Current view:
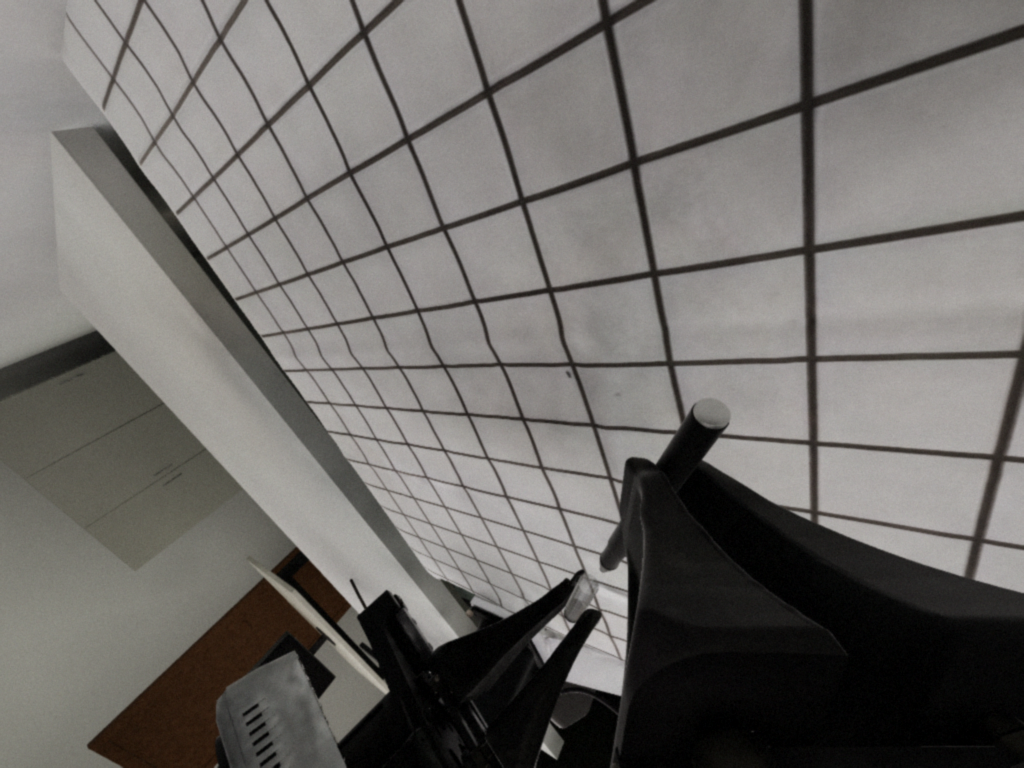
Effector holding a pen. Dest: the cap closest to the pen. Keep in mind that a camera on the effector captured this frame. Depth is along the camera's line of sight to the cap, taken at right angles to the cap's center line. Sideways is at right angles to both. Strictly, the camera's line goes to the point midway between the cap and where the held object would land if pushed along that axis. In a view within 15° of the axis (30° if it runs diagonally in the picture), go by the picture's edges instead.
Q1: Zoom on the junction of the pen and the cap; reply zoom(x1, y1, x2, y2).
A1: zoom(550, 510, 650, 610)
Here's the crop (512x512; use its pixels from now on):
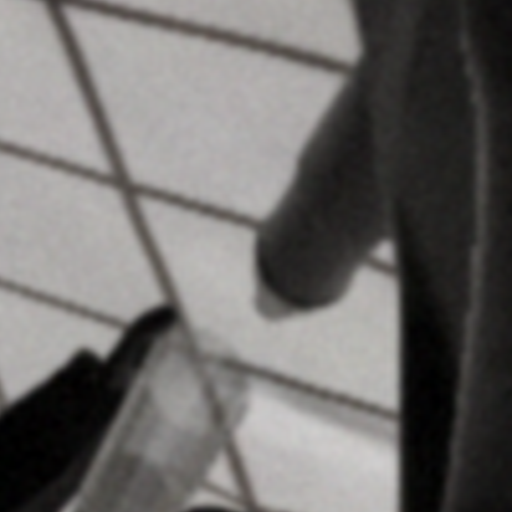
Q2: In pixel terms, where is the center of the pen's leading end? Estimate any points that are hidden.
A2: [272, 302]
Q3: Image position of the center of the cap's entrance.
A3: [197, 380]
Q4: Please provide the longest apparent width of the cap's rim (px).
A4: 110 px
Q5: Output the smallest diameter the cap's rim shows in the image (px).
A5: 91 px
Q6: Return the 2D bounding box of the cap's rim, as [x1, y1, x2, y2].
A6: [148, 329, 246, 433]
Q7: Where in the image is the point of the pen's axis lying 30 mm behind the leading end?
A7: [336, 208]
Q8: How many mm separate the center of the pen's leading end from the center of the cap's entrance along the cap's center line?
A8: 1.4 mm
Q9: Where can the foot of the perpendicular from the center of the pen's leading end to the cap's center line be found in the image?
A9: [200, 374]
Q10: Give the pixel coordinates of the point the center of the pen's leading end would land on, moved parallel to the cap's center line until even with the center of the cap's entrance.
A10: [268, 307]
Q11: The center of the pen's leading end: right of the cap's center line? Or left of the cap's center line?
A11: right
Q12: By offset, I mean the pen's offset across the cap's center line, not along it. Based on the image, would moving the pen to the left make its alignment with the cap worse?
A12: No
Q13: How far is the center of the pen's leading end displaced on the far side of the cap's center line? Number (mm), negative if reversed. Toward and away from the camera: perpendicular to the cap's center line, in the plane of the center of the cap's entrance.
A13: +9.9
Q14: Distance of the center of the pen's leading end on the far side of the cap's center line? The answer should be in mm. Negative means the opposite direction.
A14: +9.9
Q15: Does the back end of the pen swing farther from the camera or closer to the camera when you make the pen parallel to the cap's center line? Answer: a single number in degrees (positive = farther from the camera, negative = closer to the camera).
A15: +9
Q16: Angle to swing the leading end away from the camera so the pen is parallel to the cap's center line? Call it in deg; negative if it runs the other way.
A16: -9
